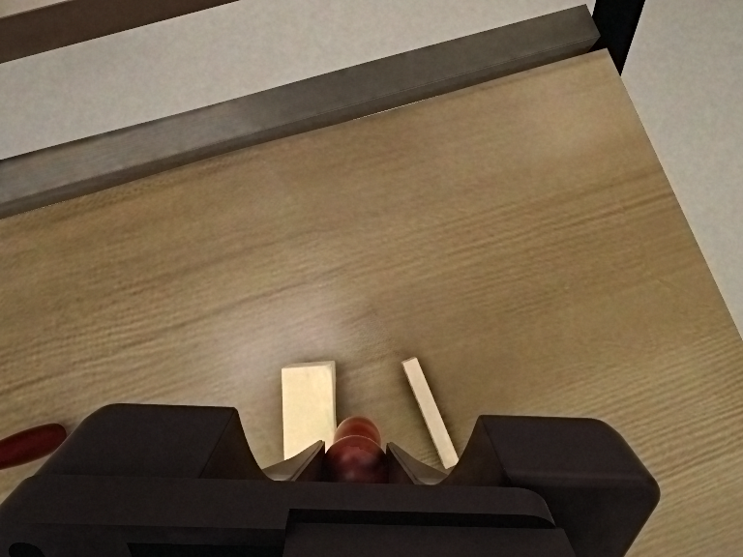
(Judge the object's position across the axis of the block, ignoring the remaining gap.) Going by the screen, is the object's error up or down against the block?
The error is down on the screen.
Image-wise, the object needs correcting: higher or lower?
Higher
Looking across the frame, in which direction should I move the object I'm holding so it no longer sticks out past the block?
To the left.
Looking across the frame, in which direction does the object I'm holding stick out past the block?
To the right.
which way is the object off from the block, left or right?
right
